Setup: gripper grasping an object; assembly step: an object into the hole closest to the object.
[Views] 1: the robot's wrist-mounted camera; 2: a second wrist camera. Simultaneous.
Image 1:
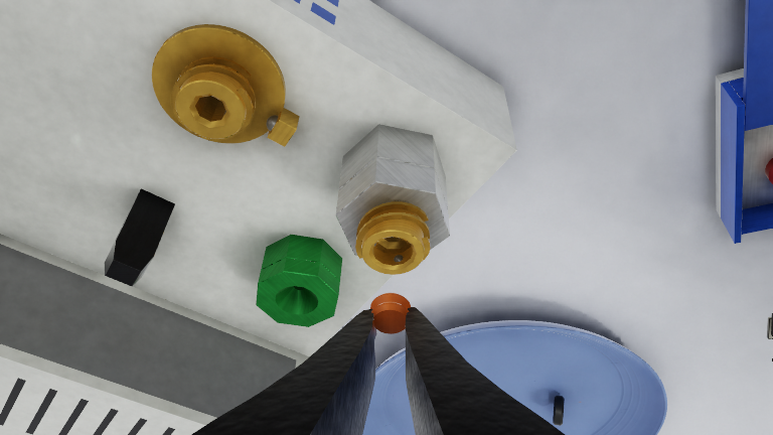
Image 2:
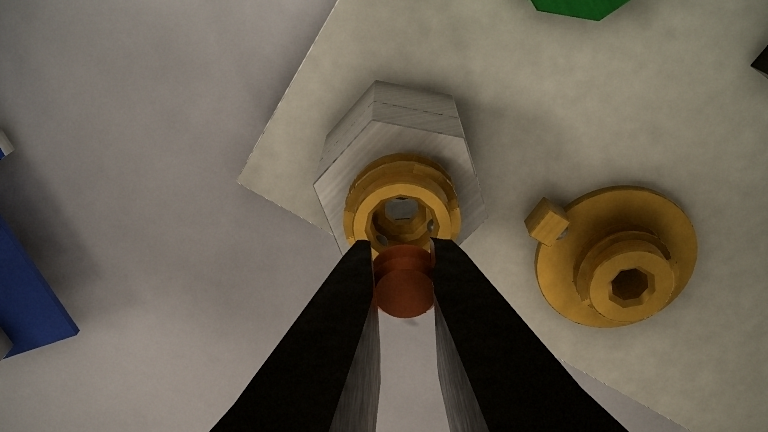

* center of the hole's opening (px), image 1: (392, 253)
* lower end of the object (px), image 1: (390, 304)
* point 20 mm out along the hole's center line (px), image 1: (391, 301)
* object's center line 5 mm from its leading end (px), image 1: (390, 317)
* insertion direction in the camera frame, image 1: [0.02, -0.67, 0.74]
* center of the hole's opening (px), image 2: (402, 228)
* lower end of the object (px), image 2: (404, 269)
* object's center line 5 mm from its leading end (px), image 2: (405, 286)
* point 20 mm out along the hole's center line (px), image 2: (403, 281)
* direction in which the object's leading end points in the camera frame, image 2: [0.01, -0.50, 0.87]
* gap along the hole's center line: 19.5 mm
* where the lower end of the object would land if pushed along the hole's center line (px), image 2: (403, 220)
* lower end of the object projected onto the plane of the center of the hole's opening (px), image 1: (391, 257)
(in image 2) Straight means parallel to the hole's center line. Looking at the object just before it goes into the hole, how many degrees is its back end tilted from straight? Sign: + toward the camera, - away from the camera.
-4°
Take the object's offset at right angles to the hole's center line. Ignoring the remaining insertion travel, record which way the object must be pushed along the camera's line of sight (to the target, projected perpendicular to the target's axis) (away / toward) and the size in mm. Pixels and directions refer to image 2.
Away, 2.0 mm
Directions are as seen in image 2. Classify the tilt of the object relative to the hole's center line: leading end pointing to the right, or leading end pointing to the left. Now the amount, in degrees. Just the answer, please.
0 deg
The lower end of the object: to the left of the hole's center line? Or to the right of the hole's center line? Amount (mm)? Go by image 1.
left, 0.2 mm
